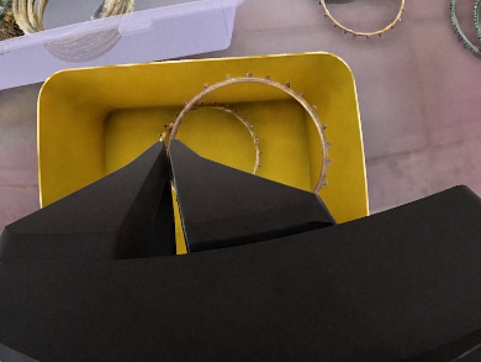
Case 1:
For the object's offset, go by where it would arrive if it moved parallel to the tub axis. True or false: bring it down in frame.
True
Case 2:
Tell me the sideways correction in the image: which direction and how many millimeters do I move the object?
Left, 18 mm
